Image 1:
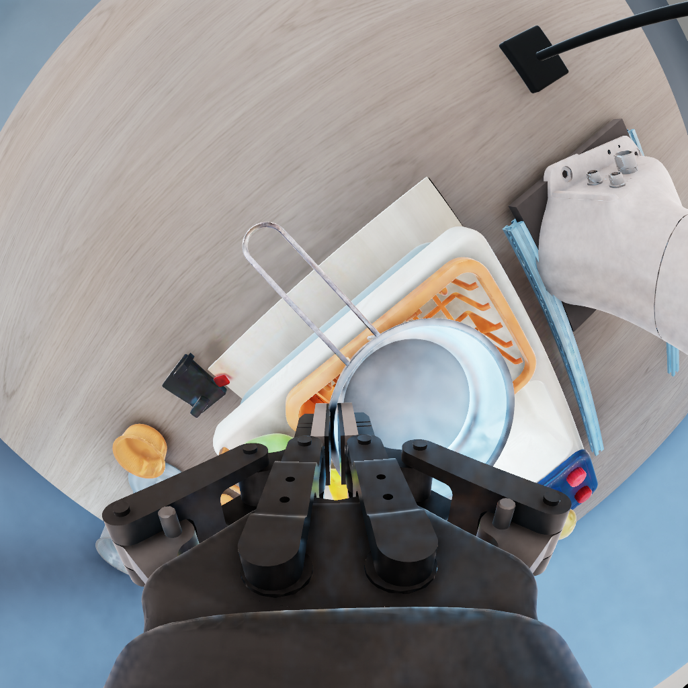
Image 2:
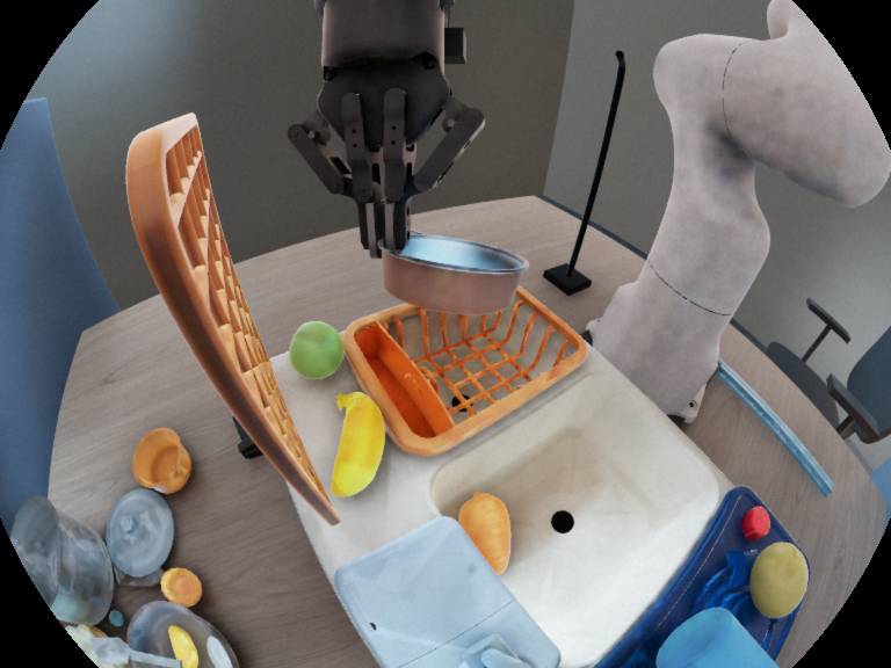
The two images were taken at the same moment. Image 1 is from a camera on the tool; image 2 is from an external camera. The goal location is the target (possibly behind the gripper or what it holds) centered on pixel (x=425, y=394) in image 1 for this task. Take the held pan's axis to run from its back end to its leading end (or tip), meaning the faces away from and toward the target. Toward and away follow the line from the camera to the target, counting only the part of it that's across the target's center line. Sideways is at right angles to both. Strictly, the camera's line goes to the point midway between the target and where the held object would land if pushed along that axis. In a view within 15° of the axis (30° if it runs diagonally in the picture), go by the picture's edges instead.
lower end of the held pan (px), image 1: x=410, y=406
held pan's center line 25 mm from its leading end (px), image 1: x=427, y=420
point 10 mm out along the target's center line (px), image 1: x=430, y=402
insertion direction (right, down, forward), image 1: [-0.12, -0.42, 0.90]
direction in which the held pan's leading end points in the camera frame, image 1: [-0.16, -0.10, 0.98]
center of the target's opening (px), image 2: x=471, y=339
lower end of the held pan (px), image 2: x=447, y=291
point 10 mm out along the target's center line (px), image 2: x=473, y=329
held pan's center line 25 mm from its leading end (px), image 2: x=452, y=255
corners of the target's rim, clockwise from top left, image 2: x=348, y=329, x=501, y=276, x=587, y=348, x=420, y=444
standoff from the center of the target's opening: 29 mm
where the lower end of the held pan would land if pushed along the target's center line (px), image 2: x=444, y=323
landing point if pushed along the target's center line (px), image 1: x=396, y=379

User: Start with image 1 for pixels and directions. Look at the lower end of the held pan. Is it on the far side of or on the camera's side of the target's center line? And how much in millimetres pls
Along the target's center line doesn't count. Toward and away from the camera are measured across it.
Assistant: camera's side, 21 mm

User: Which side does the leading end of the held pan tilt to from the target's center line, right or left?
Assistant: left

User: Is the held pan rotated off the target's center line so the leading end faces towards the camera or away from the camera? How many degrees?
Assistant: away, 15.4°

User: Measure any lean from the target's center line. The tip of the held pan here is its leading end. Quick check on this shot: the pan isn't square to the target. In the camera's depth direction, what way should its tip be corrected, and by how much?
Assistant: Toward the camera, 15.4°

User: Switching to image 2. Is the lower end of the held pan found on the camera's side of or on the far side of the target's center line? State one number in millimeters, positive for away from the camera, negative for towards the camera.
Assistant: +13

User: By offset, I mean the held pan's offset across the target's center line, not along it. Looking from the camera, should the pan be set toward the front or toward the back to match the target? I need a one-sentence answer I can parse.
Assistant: It should be set toward the front.
